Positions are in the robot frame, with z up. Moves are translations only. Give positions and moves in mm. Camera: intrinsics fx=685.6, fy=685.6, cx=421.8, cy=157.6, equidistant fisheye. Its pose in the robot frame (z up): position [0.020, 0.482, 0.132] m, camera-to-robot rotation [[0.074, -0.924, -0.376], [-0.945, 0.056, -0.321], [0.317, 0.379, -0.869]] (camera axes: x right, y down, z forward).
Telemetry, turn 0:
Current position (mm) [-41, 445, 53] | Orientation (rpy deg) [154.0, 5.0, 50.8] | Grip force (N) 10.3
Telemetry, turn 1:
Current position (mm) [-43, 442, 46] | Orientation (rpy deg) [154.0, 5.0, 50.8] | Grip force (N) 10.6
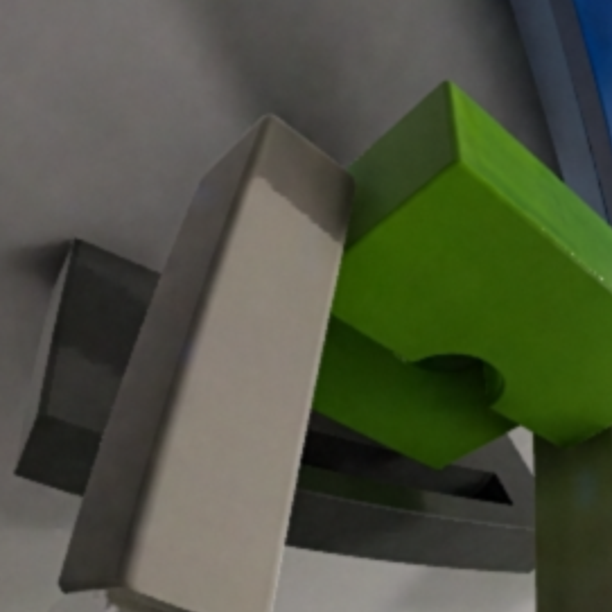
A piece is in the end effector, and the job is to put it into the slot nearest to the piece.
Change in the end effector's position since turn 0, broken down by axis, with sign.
[-2, -3, -7]
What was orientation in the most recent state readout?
[154.0, 5.0, 50.8]
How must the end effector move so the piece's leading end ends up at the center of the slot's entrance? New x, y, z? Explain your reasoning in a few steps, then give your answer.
Now at [-43, 442, 46]
Move by [-17, -13, 6]
x: -43 - 17 = -60
y: 442 - 13 = 429
z: 46 + 6 = 52
Answer: [-60, 429, 52]
